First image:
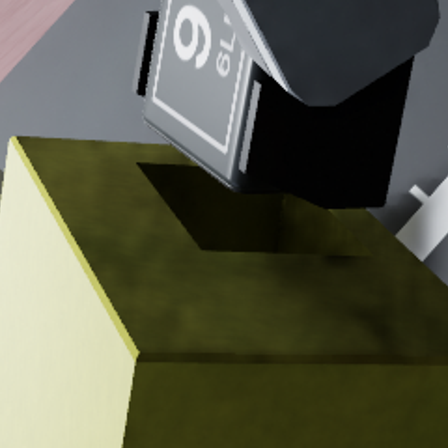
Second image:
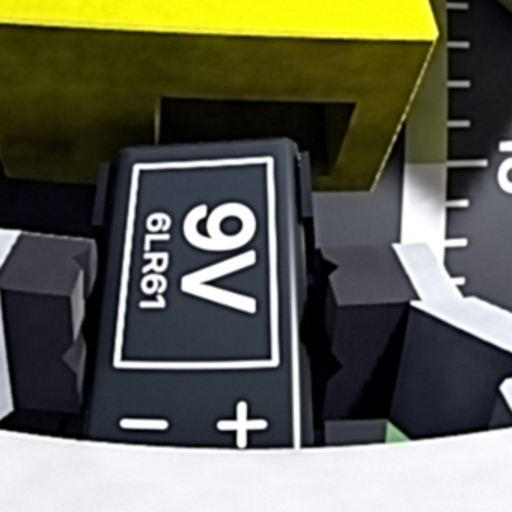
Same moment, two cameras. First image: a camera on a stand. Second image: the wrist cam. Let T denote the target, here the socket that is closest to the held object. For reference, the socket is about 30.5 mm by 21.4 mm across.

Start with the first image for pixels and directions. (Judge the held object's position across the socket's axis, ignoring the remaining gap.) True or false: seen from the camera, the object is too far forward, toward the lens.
True

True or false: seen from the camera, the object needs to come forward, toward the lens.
False

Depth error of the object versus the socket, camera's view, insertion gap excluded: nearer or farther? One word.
nearer
